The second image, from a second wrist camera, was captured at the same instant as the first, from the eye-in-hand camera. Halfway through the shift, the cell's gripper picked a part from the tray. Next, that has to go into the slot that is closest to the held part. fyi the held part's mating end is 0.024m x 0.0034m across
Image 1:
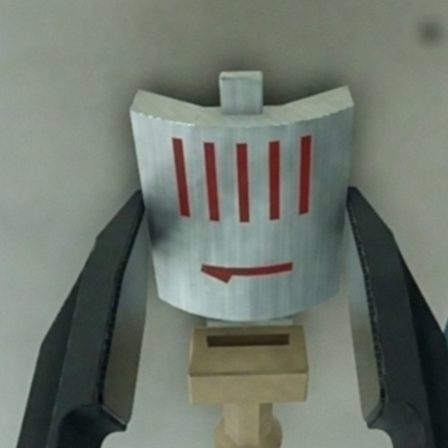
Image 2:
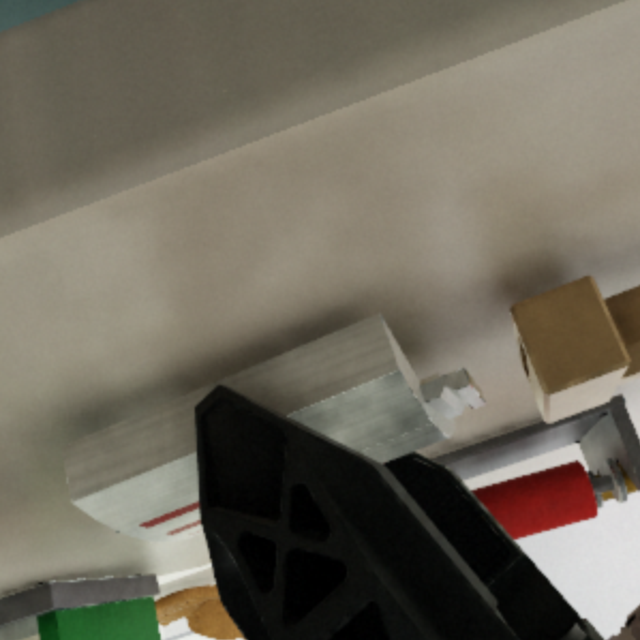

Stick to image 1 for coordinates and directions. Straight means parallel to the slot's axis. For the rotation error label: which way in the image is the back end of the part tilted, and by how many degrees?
Left, 2°
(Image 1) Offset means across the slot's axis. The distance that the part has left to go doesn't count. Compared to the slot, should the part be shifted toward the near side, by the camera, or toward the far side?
Toward the far side, 2 mm.
